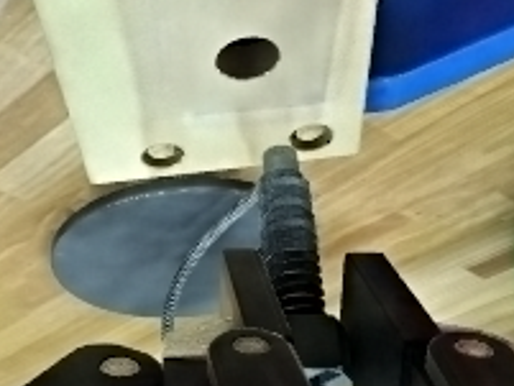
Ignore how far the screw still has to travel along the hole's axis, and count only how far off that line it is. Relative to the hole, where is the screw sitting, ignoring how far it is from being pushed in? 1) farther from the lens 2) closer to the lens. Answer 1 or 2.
1
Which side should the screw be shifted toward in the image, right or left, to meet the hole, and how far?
Left, 3.3 mm
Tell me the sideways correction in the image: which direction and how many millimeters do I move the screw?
Left, 3.3 mm
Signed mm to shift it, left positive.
3.3 mm
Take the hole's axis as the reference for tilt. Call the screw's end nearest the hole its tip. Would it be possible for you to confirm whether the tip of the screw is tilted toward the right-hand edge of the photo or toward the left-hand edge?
It is tilted toward the right-hand edge.
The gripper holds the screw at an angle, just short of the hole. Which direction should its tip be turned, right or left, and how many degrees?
Left, 3 degrees
